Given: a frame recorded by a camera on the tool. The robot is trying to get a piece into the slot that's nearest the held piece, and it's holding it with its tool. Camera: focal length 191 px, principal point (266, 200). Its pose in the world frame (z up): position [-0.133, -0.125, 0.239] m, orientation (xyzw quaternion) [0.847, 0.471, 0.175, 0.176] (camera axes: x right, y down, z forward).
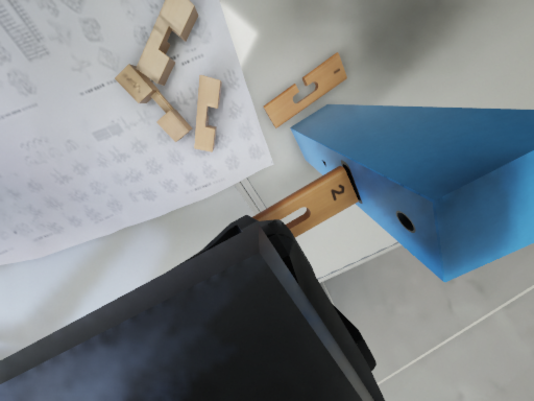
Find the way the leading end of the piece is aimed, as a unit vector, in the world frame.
[0.02, 1.00, -0.06]
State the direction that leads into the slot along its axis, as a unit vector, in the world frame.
[0.00, 1.00, 0.00]
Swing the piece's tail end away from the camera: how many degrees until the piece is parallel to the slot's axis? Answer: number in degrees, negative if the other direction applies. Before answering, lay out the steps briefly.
If it were straight, the piece would be seen about 75° from end-on
It's seen about 72° from end-on
Its tail end leans 75 - 72 = 3° nearer to the camera, so its leading end points further from the camera
Answer: 3
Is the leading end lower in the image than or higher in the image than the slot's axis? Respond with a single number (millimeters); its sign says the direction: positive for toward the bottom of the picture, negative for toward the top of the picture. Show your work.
Leading end at (348, 184), slot at (351, 182)
Gap along the axis ≈ 2.2 mm
Pushed straight in, it lands at (351, 182)
Its miss has a component of 0.4 px toward the top of the picture
Scale that way ≈ 1.55 px/mm
Offset = 0.4 / 1.55 = 0.3 mm
Answer: -0.3
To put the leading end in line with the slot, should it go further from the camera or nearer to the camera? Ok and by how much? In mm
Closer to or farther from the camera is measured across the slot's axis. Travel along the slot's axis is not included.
Hard to tell from this view: probably between 8.0 mm nearer and 2.0 mm further. I'd look again from closer, or from another side.
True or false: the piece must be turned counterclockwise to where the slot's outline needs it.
False
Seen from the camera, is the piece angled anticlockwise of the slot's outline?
Yes
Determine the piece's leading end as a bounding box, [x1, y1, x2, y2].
[338, 165, 358, 201]
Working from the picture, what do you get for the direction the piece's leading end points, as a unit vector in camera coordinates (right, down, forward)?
[0.86, -0.51, -0.07]
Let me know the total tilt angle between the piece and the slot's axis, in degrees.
4°
